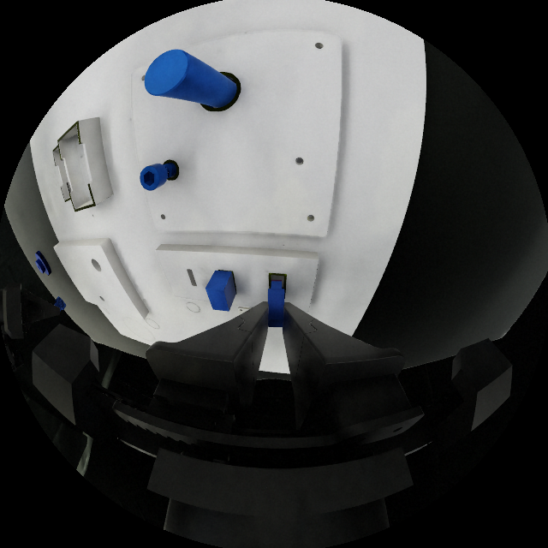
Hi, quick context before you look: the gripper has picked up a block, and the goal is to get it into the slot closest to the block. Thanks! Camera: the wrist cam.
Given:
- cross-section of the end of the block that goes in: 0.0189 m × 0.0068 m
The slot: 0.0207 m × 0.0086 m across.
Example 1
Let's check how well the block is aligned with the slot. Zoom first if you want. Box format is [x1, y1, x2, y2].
[220, 260, 320, 360]
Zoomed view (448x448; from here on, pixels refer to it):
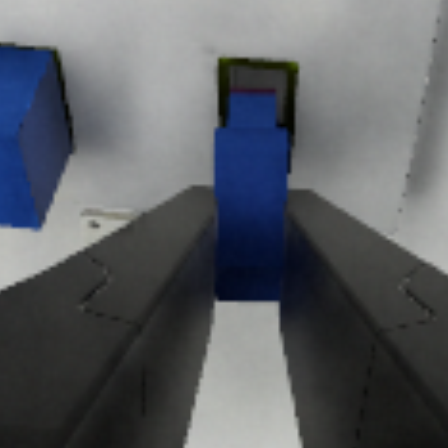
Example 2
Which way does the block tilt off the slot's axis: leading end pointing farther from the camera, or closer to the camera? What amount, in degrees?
closer, 4.8°
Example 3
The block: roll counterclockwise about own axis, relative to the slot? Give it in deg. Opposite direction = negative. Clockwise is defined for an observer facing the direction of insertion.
-0.6
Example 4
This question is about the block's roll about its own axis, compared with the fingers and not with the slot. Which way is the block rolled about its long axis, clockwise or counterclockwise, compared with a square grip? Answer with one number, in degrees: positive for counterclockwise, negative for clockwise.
1.3
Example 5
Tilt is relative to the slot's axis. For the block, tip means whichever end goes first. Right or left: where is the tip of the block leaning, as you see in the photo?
left
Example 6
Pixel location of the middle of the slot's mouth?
(256, 119)
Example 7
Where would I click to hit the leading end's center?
(252, 129)
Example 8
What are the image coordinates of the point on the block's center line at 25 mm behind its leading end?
(247, 275)
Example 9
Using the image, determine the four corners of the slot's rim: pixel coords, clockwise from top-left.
(228, 65), (287, 70), (281, 168), (228, 164)
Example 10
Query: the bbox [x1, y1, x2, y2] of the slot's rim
[228, 65, 287, 168]
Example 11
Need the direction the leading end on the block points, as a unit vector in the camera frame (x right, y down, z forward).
[0.03, -0.71, 0.70]
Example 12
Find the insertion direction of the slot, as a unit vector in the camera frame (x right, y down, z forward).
[0.12, -0.64, 0.76]
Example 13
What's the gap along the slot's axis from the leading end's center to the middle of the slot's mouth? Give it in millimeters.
2.3 mm
